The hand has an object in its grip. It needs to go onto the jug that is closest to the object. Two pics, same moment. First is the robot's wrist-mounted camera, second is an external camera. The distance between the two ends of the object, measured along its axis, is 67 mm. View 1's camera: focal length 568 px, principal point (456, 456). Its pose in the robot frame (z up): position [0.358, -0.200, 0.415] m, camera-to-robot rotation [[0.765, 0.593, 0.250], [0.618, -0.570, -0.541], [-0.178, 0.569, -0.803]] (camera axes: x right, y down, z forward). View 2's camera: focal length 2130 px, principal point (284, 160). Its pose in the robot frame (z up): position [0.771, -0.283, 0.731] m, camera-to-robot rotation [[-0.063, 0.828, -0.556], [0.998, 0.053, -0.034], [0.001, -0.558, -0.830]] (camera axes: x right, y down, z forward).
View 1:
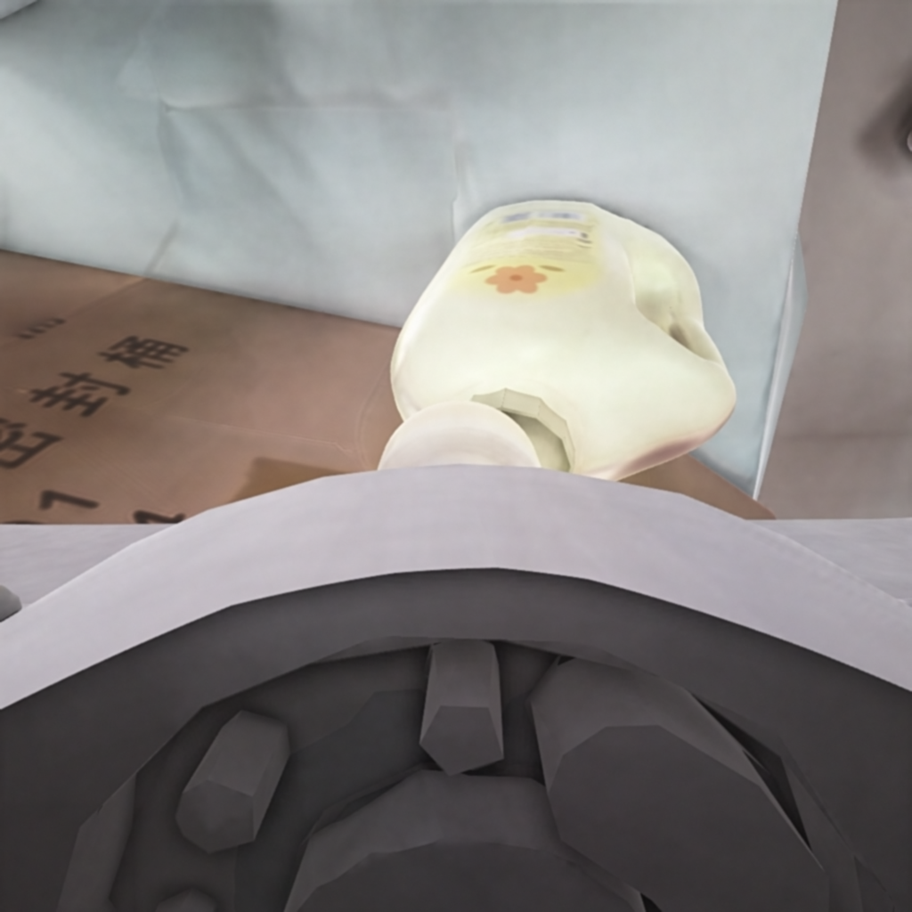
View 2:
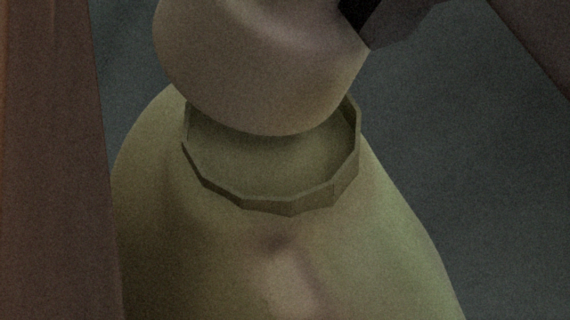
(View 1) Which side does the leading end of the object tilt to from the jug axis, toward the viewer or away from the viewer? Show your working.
Leading end at (459, 478)
10 mm back along its center line: (459, 487)
If it were straight, that would be at (454, 495)
The difference has a component of 7.9 px toward the viewer
At about 2.21 px/mm, that's 7.9 / 2.21 = 3.6 mm
Its back end leans asin(3.6 / 10) = 21° that way, so its leading end points away from the viewer
Final answer: away
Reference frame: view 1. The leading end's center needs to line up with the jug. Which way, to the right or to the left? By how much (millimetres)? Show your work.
Leading end at (459, 478), jug at (505, 465)
Gap along the axis ≈ 14.5 mm
Pushed straight on, it lands at (466, 455)
Its miss has a component of 40.9 px to the left
Scale that way ≈ 2.61 px/mm
Offset = 40.9 / 2.61 = 15.7 mm
Final answer: right, 15.7 mm
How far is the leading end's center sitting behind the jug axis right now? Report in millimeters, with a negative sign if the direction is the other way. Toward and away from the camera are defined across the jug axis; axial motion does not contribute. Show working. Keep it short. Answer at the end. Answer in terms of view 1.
View 1: leading end at (459, 478), jug at (505, 465)
View 2: leading end at (248, 54), jug at (272, 125)
Let g be the gap along the axis, d the offset away from view 1's camera, and s the offset to the right in view 1
s ≈ -15.7 mm
In view 1 it looks 7.6 mm out along the axis: 0.59 g + 0.8 d + 0.05 s = 7.6
In view 2 it looks 20.0 mm out along the axis: 0.57 g - 0.36 d - 0.74 s = 20.0
Solving: g = 14.5 mm, d = -0.2 mm
Final answer: -0.2
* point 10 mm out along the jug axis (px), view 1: (502, 481)
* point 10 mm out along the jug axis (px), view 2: (271, 105)
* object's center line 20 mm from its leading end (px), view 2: (274, 10)
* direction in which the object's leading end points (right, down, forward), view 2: [-0.37, 0.57, 0.74]
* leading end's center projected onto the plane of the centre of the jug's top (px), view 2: (248, 84)
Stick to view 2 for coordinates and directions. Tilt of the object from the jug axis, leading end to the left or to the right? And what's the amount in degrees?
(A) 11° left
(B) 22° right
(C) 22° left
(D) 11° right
C
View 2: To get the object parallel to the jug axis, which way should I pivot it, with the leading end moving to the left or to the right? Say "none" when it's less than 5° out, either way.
right
